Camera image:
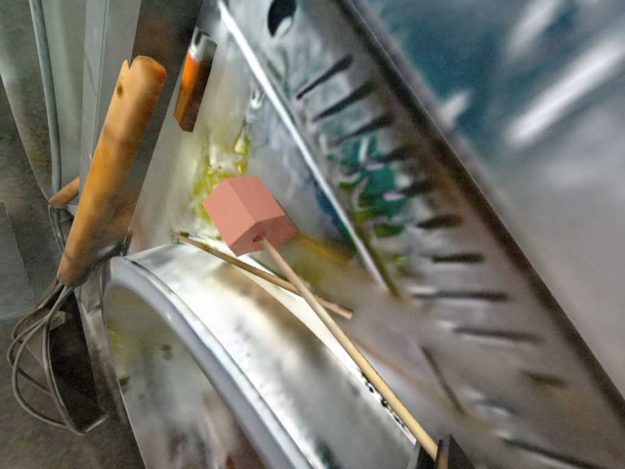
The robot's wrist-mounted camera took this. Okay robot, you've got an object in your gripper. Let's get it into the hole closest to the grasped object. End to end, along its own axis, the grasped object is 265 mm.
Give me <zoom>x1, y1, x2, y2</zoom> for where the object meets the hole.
<zoom>230, 220, 330, 320</zoom>
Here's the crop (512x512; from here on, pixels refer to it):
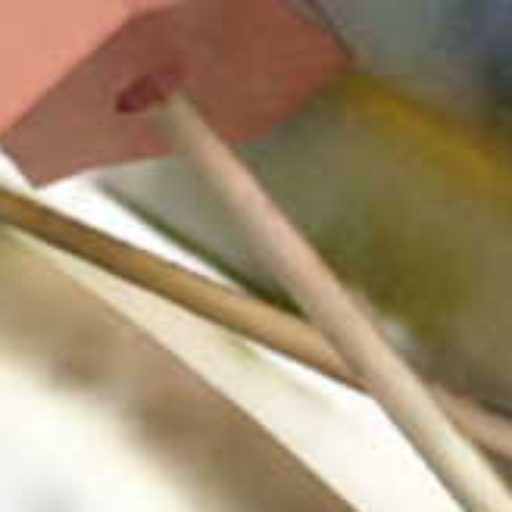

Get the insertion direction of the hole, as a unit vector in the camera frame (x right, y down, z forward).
[-0.57, -0.78, 0.24]

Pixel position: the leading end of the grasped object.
(162, 100)

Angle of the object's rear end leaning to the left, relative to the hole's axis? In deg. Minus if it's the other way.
-6

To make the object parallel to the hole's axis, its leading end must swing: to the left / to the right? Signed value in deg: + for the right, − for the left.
6

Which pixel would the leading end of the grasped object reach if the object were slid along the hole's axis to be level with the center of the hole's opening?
(154, 88)

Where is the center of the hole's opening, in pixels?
(154, 86)

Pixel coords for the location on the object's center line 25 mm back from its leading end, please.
(304, 274)

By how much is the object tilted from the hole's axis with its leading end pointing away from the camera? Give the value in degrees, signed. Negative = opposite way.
-3

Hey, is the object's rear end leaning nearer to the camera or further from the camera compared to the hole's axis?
Further

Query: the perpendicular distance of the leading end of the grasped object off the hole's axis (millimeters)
0
